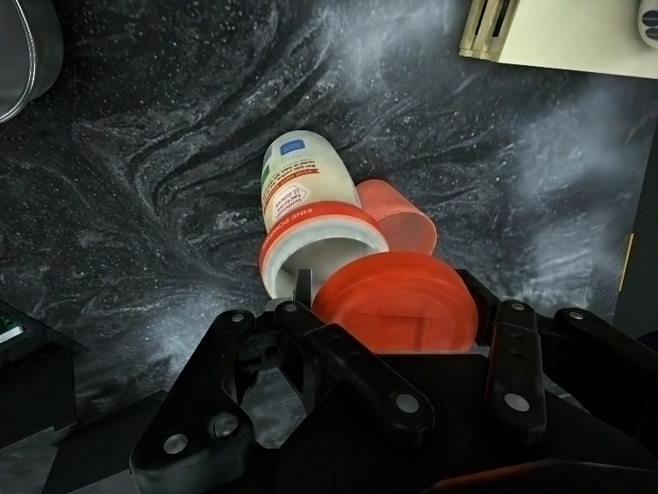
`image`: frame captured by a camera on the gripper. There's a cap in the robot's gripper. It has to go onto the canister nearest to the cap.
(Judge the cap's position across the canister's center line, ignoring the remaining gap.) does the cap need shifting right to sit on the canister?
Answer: no

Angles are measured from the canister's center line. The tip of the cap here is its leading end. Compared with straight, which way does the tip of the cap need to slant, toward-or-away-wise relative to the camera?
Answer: Toward the camera

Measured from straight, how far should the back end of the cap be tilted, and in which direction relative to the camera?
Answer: 7°, away from the camera

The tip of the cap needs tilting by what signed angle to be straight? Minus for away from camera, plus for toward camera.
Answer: +7°

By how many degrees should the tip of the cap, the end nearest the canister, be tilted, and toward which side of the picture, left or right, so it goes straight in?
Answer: 7° to the left

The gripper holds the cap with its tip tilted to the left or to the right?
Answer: The tip is tilted to the right.
